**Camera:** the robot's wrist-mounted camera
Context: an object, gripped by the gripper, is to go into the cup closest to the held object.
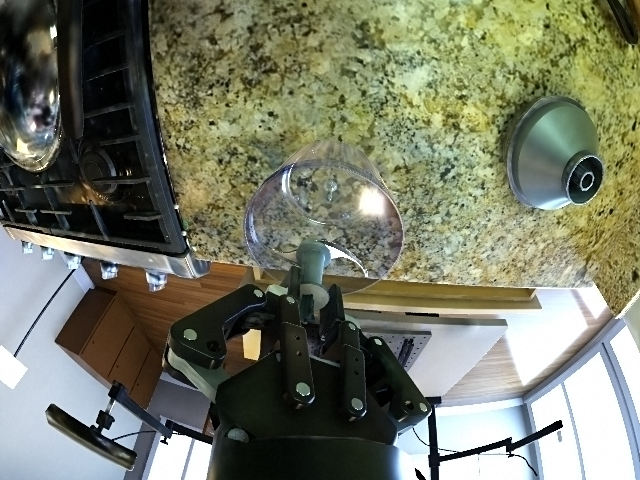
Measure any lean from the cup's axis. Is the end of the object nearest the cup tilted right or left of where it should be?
left
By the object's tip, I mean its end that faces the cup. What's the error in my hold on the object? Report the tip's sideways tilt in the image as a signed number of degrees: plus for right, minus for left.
-2.8°
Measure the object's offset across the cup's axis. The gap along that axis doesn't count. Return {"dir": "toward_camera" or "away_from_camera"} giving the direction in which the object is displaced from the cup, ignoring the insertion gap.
{"dir": "away_from_camera"}
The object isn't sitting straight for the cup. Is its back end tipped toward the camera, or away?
Toward
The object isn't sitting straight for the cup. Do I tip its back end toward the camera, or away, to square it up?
Away
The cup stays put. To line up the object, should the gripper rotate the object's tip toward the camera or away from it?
Rotate the tip 6.0° toward the camera.
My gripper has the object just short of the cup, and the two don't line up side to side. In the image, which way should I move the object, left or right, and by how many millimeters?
Right, 5.3 mm
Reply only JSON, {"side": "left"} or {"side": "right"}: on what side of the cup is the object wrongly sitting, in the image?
{"side": "left"}
